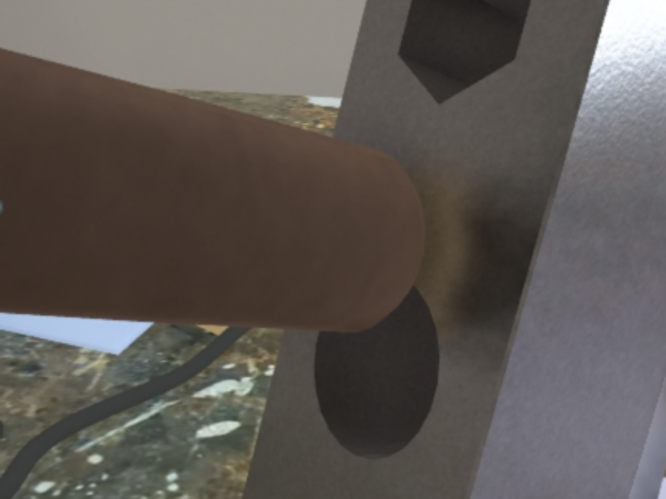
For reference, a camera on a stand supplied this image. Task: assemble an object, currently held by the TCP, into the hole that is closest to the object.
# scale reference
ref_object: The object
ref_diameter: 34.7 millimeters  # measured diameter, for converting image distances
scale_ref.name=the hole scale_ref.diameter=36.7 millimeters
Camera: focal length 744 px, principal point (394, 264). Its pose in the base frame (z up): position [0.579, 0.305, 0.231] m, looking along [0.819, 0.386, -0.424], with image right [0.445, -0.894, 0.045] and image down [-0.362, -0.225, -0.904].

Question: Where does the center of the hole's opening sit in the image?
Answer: (371, 362)
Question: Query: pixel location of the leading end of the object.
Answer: (369, 242)
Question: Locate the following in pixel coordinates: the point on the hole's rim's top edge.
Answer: (382, 269)
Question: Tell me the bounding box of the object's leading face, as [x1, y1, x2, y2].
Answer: [319, 160, 429, 325]
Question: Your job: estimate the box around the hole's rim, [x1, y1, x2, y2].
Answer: [313, 269, 439, 459]
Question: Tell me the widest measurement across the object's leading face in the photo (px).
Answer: 165 px
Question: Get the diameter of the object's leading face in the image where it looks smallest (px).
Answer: 108 px
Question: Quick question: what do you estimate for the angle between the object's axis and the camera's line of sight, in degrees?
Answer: 49°
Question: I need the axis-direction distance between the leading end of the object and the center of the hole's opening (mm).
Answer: 5 mm
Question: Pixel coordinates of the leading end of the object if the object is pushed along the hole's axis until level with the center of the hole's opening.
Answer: (388, 246)
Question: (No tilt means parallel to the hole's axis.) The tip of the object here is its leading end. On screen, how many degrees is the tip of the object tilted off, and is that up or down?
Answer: 2°, up
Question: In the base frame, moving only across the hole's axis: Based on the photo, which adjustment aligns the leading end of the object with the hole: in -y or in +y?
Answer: -y
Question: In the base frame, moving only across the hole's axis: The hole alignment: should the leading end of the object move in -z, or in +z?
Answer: -z
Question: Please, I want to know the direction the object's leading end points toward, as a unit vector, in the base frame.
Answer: [0.84, -0.41, -0.35]
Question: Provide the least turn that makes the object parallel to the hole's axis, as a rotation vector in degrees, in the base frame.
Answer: [0, 1, -1]
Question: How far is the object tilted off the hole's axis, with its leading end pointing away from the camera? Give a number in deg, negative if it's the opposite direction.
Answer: +1
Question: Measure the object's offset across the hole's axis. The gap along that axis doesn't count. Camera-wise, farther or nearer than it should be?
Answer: Nearer
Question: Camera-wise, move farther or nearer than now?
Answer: Farther
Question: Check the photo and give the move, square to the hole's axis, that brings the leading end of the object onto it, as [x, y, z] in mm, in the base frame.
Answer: [-10.3, -2.2, -20.6]
